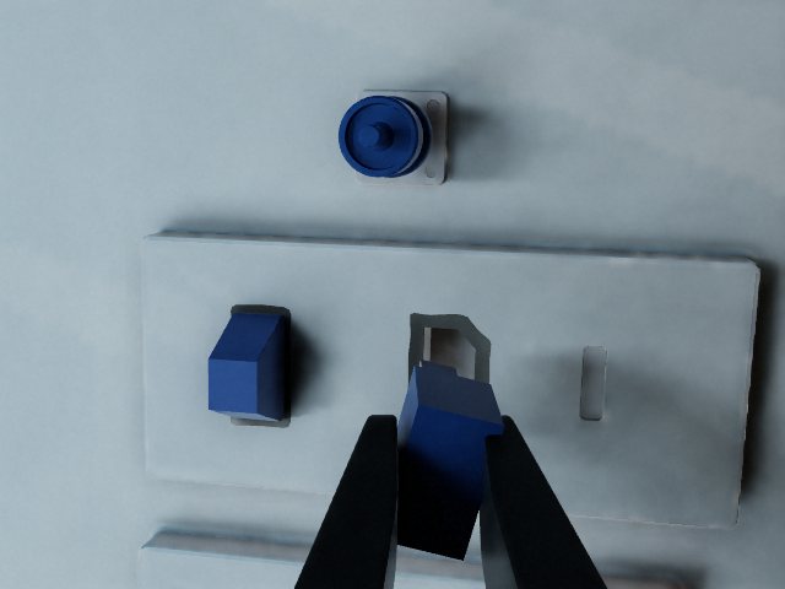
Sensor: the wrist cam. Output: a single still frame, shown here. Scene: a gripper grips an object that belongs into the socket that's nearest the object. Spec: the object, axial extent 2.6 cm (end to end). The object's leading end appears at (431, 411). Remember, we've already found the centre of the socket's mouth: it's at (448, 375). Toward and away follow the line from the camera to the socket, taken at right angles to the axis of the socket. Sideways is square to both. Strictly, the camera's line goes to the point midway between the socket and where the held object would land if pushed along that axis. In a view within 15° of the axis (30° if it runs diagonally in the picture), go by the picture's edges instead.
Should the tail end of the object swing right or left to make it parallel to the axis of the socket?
Left
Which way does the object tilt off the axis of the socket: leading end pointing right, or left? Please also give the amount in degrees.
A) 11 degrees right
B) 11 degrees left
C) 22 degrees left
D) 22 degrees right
B
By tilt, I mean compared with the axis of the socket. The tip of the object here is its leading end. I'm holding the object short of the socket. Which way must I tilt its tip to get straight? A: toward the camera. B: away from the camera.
B
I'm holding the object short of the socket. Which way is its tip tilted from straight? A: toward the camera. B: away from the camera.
A
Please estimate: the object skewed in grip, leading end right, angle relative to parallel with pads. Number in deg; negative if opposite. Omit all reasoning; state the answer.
1
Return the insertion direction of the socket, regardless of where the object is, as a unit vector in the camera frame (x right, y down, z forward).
[0.17, -0.16, 0.97]
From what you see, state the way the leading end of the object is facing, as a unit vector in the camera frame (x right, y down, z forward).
[0.00, -0.26, 0.97]
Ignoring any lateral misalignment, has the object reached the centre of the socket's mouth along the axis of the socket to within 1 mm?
No
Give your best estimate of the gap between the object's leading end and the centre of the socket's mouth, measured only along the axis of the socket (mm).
24 mm
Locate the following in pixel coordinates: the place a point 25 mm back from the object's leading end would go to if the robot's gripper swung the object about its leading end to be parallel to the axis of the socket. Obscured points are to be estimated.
(408, 462)
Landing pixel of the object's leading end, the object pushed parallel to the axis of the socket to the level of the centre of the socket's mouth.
(447, 375)
